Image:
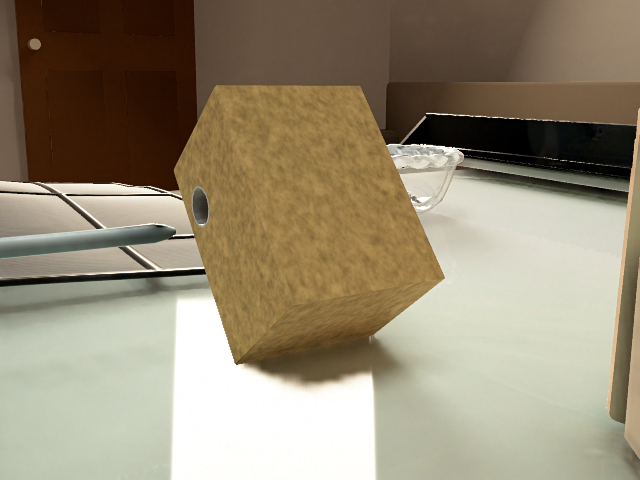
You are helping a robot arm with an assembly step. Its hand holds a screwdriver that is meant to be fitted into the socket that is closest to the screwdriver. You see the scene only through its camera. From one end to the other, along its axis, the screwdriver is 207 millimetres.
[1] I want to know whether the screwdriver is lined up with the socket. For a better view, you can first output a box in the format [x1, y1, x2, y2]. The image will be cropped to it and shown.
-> [70, 140, 220, 290]
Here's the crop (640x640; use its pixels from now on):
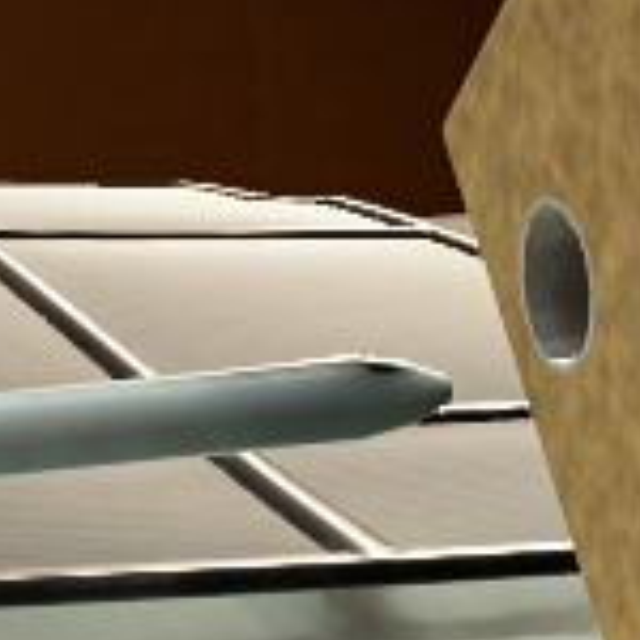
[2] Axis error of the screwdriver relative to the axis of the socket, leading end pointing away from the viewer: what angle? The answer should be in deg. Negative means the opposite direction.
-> -2
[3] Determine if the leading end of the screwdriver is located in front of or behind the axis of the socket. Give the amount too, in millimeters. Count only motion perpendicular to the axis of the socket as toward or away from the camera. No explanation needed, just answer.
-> in front, 2.4 mm
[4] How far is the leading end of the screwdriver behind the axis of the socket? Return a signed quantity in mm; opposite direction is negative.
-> -2.4
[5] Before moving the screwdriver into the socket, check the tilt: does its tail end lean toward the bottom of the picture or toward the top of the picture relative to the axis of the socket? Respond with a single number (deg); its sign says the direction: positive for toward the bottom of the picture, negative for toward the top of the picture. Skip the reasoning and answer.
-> -1
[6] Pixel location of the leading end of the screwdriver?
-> [449, 389]
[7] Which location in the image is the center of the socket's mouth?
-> [556, 284]
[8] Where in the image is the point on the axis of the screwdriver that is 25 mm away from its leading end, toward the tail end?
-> [48, 427]
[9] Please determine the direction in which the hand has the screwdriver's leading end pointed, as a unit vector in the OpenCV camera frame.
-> [0.86, -0.10, 0.51]
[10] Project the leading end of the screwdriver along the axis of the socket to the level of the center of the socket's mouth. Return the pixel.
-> [580, 375]
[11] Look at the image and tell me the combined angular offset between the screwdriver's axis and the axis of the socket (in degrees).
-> 2 degrees
